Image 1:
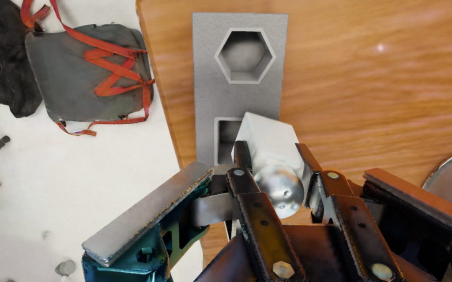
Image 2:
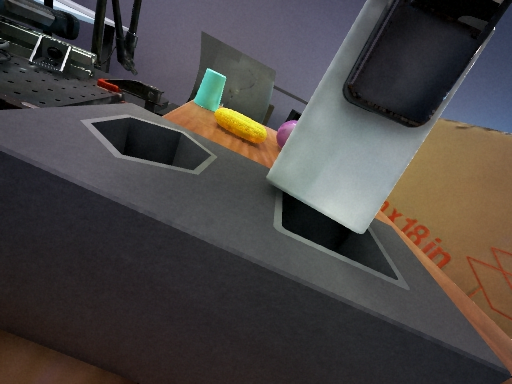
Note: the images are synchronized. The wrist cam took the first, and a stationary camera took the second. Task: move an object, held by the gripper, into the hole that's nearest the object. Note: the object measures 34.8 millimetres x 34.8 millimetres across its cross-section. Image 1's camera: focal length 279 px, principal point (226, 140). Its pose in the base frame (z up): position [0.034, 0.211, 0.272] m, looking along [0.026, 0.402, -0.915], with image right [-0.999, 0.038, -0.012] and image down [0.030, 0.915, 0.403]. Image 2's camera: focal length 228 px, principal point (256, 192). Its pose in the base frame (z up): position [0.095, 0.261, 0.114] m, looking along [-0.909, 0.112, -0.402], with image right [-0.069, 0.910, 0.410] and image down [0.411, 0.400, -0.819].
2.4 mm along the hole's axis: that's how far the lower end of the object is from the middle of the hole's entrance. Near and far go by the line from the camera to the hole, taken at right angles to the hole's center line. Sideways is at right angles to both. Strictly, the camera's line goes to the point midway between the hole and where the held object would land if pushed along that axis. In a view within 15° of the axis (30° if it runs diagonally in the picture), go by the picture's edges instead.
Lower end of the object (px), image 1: (260, 139)
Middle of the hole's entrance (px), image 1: (241, 143)
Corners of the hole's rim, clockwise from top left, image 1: (217, 120), (267, 121), (264, 165), (217, 164)
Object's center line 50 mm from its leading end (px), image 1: (271, 174)
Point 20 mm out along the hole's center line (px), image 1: (242, 155)
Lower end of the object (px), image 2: (316, 193)
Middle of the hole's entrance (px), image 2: (330, 221)
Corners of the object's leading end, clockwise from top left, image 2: (263, 180), (287, 165), (357, 203), (362, 237)
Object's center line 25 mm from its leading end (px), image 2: (353, 132)
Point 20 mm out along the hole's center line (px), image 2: (366, 169)
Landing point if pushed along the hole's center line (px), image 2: (313, 198)
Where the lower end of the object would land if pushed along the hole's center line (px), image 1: (260, 138)
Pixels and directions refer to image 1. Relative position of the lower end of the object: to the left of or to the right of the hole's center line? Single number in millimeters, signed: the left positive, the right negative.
-14
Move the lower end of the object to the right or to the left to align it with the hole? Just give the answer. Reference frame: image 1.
Left
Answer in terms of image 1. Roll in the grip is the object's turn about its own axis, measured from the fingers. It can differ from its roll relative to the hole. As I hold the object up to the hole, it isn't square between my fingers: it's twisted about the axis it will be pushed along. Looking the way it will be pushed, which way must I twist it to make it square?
Counterclockwise
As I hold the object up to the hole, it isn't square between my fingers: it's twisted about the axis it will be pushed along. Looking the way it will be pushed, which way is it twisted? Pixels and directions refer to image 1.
Clockwise
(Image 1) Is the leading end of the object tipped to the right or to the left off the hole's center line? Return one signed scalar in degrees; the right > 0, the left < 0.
-1
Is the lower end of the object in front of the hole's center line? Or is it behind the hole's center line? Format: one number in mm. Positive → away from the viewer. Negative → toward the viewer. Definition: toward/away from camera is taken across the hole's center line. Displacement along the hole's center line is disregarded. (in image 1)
-1
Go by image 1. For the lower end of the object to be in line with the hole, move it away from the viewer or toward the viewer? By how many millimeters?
Away, 1 mm
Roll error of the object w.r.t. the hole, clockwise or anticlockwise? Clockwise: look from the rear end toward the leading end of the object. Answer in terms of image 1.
Clockwise
